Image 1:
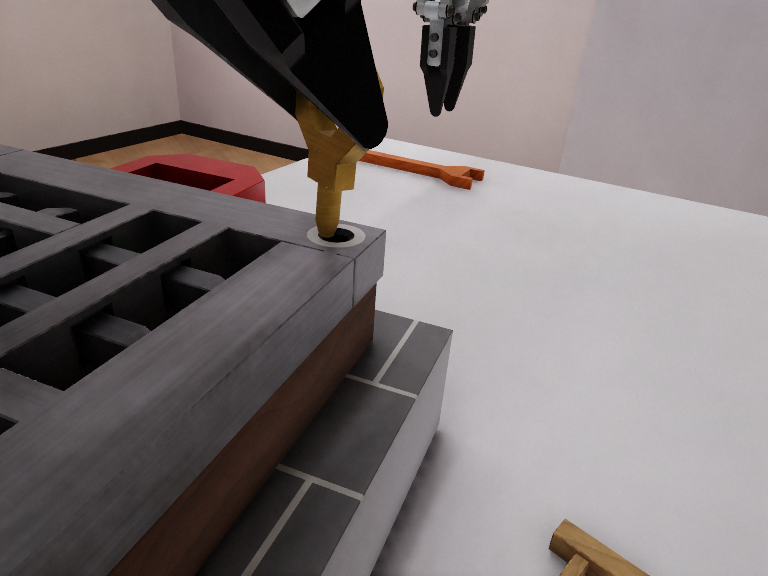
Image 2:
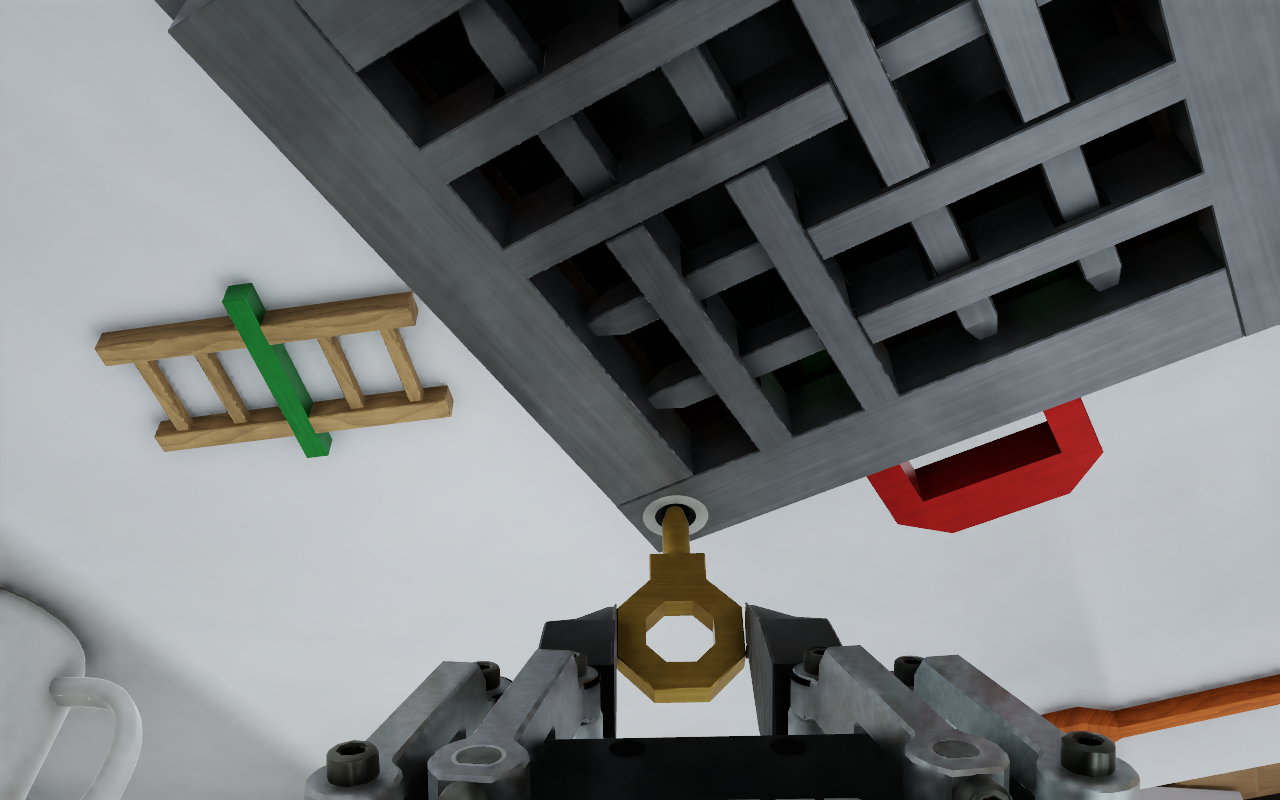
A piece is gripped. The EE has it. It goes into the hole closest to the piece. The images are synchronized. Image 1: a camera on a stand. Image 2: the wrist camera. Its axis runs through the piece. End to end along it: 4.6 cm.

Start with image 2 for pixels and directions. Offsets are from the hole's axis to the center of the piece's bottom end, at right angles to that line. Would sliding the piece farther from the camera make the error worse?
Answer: No
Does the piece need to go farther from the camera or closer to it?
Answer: Farther from the camera, by 3.3 mm.
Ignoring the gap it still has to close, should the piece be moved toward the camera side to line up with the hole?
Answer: No
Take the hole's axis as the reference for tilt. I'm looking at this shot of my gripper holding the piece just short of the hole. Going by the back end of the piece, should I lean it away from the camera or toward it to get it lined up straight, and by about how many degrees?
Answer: Toward the camera, 4°
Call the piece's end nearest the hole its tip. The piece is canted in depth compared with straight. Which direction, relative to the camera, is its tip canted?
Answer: Toward the camera
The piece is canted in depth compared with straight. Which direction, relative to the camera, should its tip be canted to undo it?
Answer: Away from the camera
